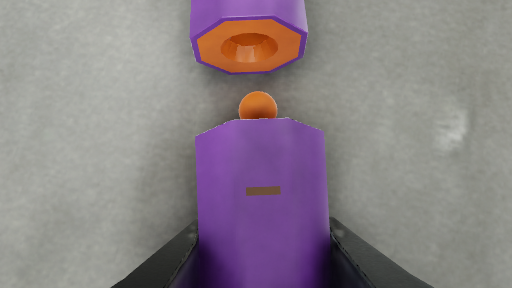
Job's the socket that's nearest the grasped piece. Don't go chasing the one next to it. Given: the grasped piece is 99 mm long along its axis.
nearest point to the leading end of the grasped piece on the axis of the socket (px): (251, 94)
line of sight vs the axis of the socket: 61°
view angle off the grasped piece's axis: 64°
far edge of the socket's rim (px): (250, 61)
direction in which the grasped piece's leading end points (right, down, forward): [-0.04, -0.94, 0.34]
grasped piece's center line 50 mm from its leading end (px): (265, 272)
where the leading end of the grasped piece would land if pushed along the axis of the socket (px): (254, 46)

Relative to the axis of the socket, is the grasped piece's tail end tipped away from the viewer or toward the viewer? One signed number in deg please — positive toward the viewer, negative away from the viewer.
2
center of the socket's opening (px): (249, 48)
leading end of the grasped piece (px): (257, 93)
